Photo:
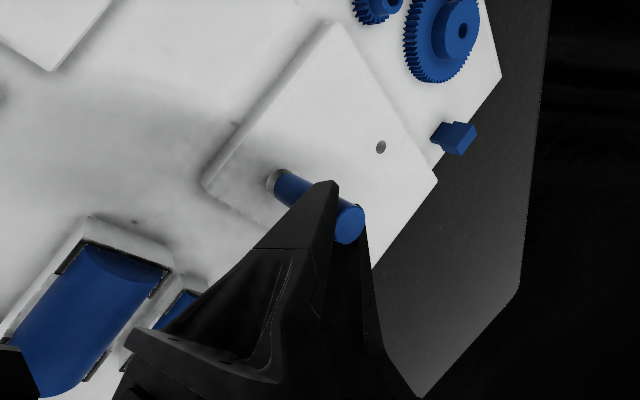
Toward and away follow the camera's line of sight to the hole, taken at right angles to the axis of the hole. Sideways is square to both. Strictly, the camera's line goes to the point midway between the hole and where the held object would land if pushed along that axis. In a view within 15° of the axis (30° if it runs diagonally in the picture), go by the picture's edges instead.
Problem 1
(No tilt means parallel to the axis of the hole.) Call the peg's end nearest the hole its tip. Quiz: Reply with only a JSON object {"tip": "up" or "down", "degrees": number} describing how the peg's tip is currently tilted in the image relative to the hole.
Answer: {"tip": "down", "degrees": 4}
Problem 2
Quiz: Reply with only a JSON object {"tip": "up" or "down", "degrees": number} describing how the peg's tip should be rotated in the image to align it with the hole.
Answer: {"tip": "up", "degrees": 4}
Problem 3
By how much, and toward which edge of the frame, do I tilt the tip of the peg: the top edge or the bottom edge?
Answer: 4° toward the top edge
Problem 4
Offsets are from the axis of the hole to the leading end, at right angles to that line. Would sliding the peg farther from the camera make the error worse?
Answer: No
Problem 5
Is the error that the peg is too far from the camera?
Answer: No
